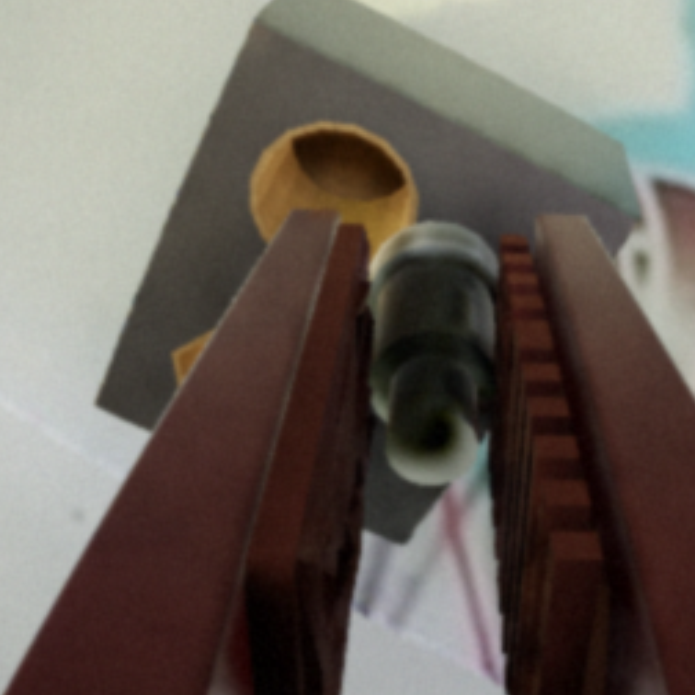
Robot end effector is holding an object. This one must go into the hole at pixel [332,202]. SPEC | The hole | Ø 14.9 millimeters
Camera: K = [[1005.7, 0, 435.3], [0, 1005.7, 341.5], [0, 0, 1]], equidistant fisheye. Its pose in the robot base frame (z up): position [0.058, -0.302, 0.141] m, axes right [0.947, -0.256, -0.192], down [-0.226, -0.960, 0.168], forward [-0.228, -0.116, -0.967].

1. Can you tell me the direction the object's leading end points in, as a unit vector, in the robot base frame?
[-0.08, 0.37, -0.93]

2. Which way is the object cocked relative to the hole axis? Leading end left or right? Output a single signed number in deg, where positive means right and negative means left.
-3

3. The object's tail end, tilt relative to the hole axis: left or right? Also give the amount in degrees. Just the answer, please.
3° right

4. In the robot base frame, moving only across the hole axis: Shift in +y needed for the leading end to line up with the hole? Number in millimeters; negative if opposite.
9

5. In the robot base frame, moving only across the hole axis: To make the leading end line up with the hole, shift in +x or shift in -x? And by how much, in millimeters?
8 mm -x

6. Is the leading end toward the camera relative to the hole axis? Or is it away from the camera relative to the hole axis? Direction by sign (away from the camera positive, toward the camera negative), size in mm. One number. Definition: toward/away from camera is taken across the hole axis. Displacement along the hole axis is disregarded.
4

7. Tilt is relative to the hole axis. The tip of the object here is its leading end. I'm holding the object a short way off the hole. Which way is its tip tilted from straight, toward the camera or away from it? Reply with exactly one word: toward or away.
away

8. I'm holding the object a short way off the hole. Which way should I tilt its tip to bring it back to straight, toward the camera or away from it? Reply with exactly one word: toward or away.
toward
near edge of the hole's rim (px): (349, 131)
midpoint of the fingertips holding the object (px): (434, 345)
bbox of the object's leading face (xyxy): [370, 217, 500, 335]
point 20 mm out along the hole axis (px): (291, 308)
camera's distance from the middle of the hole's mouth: 9.7 cm
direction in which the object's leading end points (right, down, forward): [0.01, -0.49, 0.87]
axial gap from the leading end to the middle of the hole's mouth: 3 mm
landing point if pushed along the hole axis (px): (437, 265)
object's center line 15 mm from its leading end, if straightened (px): (422, 365)
